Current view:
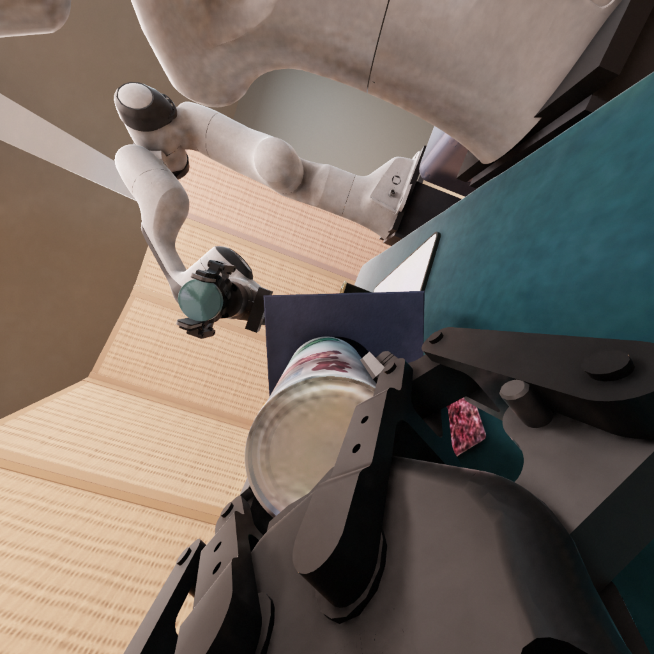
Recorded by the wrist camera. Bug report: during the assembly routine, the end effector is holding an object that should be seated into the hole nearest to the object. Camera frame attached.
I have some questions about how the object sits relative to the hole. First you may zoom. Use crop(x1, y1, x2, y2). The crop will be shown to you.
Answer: crop(180, 260, 420, 500)
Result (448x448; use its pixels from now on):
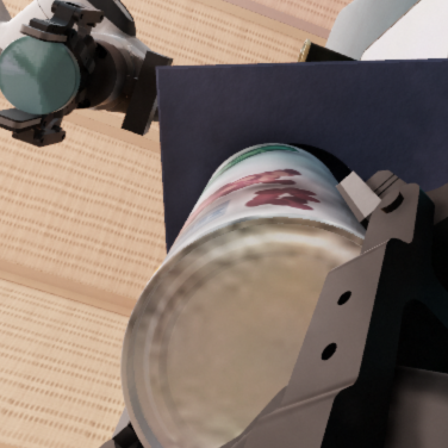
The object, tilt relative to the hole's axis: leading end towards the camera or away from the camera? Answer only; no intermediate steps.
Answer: away
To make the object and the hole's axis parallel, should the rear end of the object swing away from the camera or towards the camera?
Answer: away
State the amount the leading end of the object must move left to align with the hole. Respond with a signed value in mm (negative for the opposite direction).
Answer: -8
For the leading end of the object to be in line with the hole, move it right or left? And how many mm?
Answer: 8 mm right
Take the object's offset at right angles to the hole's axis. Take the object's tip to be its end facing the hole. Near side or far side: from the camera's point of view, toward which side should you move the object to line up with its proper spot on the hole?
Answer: Far side
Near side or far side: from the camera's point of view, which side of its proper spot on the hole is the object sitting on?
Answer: Near side
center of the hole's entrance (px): [291, 218]
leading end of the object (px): [272, 214]
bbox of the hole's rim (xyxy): [215, 143, 367, 291]
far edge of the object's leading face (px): [280, 283]
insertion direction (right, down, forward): [-0.02, -0.12, 0.99]
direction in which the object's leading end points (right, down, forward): [-0.01, -0.09, 1.00]
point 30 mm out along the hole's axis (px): [295, 243]
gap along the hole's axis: 2 mm
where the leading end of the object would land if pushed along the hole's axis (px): [272, 213]
